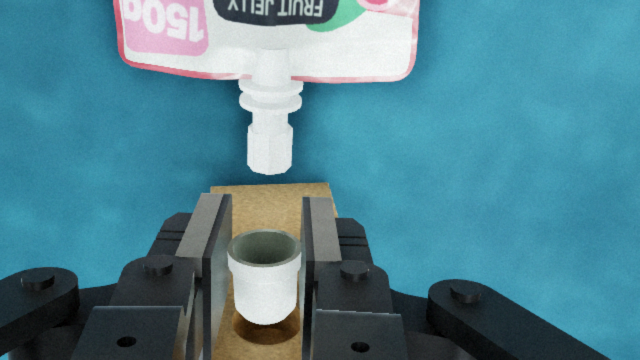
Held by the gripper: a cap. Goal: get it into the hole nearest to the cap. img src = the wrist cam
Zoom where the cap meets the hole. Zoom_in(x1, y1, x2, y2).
zoom_in(150, 180, 330, 360)
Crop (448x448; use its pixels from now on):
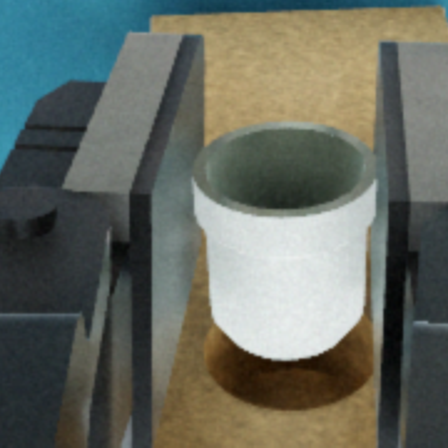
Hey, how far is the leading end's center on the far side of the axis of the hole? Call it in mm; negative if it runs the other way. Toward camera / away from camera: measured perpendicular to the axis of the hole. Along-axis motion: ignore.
+2
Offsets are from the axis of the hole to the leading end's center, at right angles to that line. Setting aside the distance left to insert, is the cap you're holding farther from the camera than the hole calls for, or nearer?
Farther
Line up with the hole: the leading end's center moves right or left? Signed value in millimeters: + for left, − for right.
0
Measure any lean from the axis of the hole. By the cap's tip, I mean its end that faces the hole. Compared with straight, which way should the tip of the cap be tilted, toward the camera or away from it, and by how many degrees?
Away from the camera, 3.9°
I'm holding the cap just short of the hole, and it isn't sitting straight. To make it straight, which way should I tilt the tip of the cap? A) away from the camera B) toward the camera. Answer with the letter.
A
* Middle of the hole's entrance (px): (292, 347)
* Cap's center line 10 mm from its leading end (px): (287, 230)
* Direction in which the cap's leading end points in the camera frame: [-0.03, 0.90, 0.42]
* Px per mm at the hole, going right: 10.7
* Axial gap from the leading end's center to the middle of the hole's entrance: 1 mm
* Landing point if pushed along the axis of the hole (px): (288, 331)
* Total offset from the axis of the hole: 2 mm
